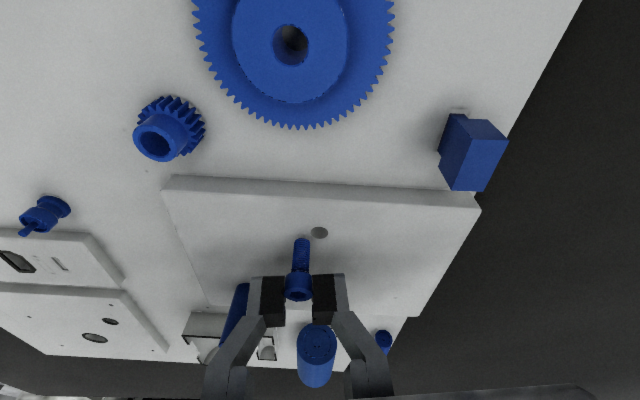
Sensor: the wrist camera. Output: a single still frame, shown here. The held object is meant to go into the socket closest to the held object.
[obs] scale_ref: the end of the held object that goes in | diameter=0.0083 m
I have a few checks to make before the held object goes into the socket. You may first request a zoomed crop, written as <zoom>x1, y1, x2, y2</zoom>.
<zoom>250, 220, 350, 320</zoom>
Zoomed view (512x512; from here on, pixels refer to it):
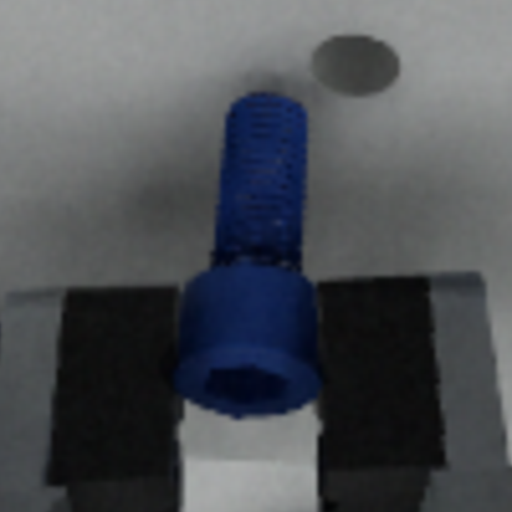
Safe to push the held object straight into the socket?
Not yet. Tilt the held object's tail end 4 degrees to the near side, pivoting on its leading end. Move the held object 8 mm right and 4 mm to the near side. Then push it straight in.
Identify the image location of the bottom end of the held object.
(267,114)
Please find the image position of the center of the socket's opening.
(354,66)
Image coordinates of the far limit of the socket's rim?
(351,96)
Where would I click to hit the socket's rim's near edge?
(358,35)
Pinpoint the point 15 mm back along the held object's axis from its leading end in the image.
(257,246)
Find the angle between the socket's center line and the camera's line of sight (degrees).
47
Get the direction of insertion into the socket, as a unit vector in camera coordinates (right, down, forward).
[0.04, -0.65, 0.76]
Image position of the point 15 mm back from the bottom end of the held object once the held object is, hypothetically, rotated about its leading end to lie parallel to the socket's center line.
(253,240)
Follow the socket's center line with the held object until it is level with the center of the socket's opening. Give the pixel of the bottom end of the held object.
(270,88)
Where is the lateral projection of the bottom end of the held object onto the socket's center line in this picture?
(353,92)
